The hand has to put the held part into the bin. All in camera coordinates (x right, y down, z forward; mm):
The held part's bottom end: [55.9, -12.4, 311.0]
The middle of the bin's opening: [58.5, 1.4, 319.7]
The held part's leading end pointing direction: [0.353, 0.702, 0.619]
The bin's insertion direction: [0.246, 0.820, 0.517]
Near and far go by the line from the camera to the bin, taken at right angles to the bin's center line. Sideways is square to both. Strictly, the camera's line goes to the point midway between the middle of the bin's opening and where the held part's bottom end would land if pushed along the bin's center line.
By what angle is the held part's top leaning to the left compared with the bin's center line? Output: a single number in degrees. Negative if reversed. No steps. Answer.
6

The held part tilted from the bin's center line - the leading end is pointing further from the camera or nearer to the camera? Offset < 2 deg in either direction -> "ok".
Further

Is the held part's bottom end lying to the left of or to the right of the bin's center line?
Right
